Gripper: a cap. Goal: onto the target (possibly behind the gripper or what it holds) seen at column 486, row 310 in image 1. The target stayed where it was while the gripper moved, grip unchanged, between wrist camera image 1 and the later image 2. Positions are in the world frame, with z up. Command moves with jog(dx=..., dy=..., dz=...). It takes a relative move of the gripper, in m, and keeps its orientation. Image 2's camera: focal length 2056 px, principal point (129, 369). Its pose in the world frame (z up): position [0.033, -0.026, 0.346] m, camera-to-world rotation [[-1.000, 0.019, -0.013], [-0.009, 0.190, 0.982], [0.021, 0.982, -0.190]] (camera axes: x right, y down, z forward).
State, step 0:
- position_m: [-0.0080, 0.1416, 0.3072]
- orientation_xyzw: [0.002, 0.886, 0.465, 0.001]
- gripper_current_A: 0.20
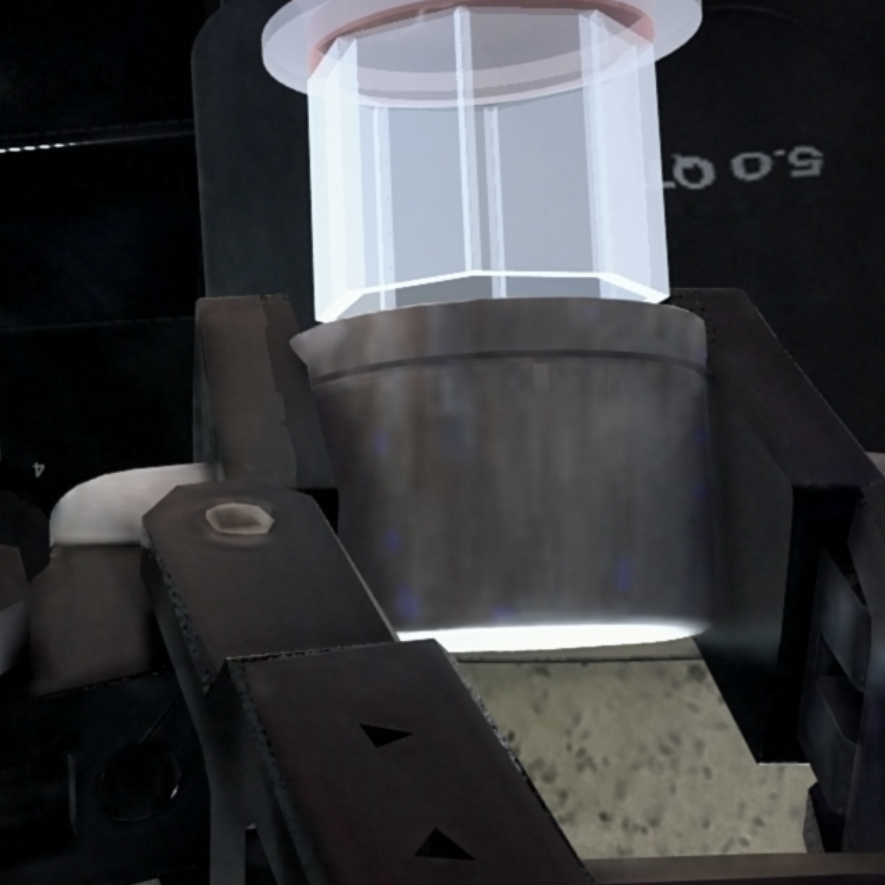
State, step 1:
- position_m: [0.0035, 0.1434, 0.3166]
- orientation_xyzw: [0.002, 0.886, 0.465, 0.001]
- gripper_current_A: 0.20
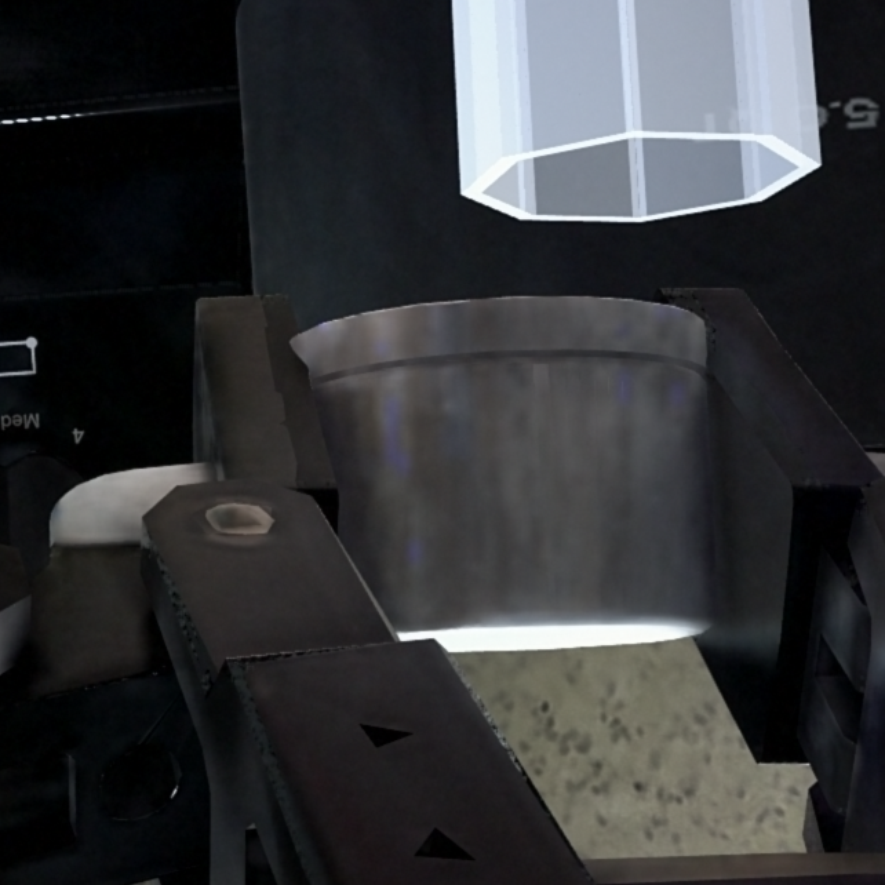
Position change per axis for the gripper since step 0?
[0.0115, 0.0018, 0.0094]
